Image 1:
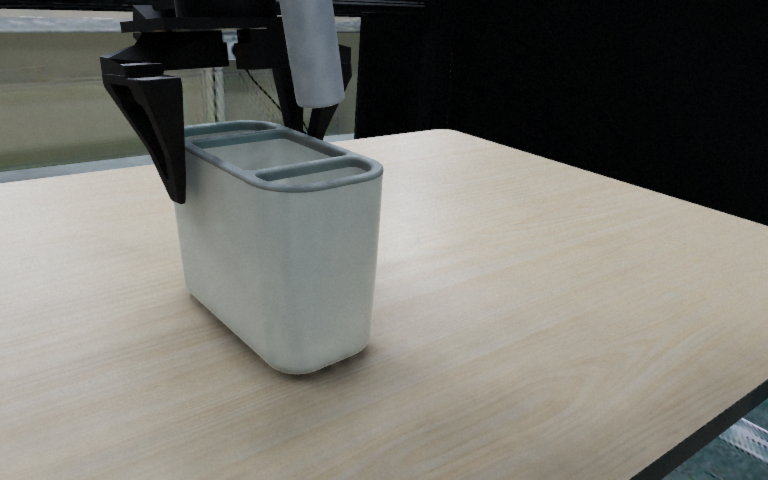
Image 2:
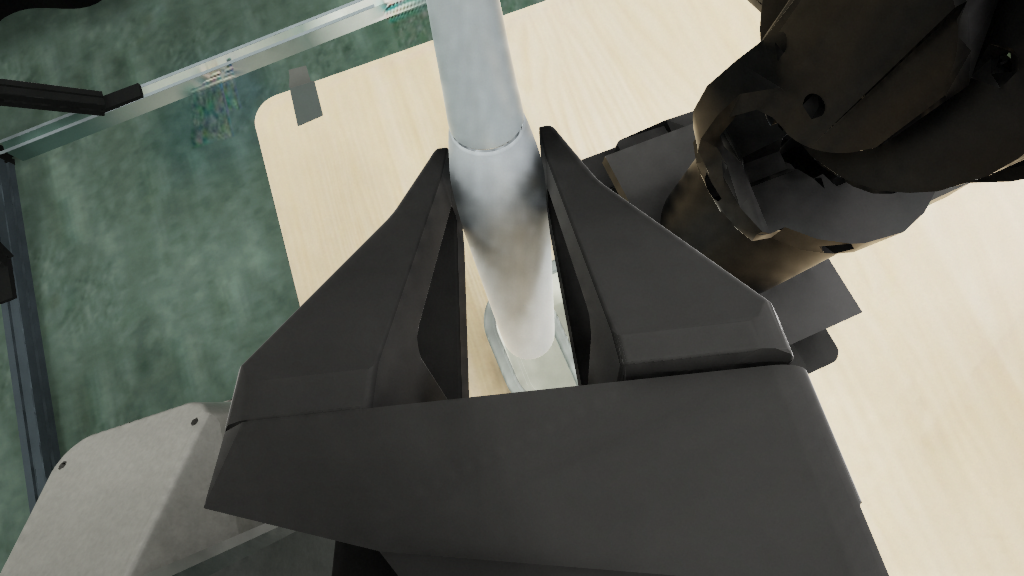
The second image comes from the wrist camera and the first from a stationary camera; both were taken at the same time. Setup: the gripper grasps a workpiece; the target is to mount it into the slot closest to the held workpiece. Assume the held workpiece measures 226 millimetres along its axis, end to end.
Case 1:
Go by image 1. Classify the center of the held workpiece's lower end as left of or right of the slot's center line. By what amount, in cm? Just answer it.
Left, 0.05 cm
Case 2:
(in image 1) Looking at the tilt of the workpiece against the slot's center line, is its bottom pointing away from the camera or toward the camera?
Away
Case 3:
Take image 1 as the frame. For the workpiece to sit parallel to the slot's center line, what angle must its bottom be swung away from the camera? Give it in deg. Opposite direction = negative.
-3.3
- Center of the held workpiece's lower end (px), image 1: [321, 102]
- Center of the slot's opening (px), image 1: [321, 170]
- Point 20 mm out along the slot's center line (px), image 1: [321, 133]
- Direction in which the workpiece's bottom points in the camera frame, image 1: [0.10, 0.89, 0.45]
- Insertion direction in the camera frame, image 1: [-0.05, 0.92, 0.39]
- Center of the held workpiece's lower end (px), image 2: [528, 335]
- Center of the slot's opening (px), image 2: [530, 344]
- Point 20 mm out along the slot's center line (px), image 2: [529, 340]
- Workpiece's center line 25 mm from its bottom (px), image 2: [525, 317]
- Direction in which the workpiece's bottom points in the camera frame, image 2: [0.09, 0.38, 0.92]
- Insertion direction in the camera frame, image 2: [0.07, 0.23, 0.97]
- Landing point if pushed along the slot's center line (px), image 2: [530, 344]
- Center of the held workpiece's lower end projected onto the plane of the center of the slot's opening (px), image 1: [320, 170]
